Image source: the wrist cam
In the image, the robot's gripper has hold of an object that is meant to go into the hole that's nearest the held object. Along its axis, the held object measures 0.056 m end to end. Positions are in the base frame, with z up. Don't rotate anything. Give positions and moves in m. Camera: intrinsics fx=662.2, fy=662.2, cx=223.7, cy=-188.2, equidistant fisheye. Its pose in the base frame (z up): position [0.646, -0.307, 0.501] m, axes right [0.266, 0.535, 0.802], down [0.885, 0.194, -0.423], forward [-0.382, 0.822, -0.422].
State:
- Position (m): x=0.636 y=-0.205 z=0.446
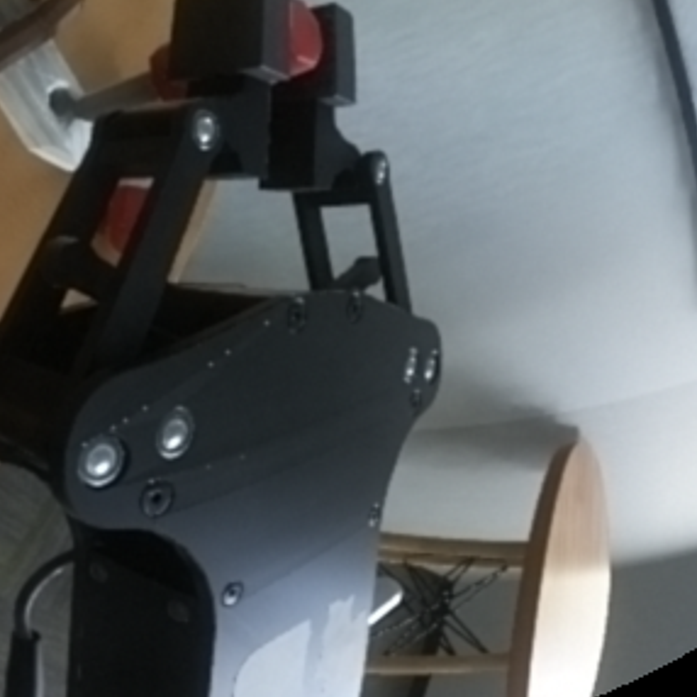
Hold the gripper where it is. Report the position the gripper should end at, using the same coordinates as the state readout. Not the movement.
x=0.636 y=-0.205 z=0.446
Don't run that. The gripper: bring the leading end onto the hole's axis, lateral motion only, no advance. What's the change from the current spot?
x=-0.003 y=0.002 z=0.000
